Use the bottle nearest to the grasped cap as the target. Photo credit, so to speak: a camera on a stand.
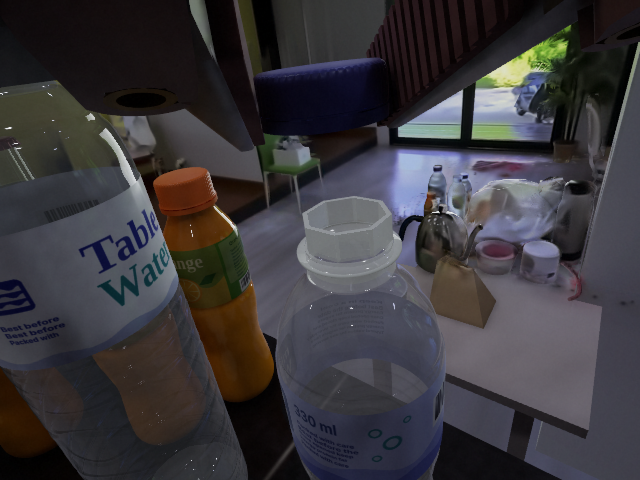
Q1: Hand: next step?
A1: Shift the grasped cap 3 mm to the right and 3 mm further from the camera. Then slide it straight on.
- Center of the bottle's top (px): [345, 213]
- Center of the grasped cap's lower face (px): [323, 119]
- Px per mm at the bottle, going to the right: 3.5
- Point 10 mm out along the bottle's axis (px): [342, 180]
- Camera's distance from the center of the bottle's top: 10.5 cm
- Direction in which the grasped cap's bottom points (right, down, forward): [0.12, 0.88, 0.46]
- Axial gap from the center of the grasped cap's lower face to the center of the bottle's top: 27 mm
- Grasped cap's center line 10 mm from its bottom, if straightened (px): [318, 75]
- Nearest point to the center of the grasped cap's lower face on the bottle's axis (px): [336, 116]
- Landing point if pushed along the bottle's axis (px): [335, 219]
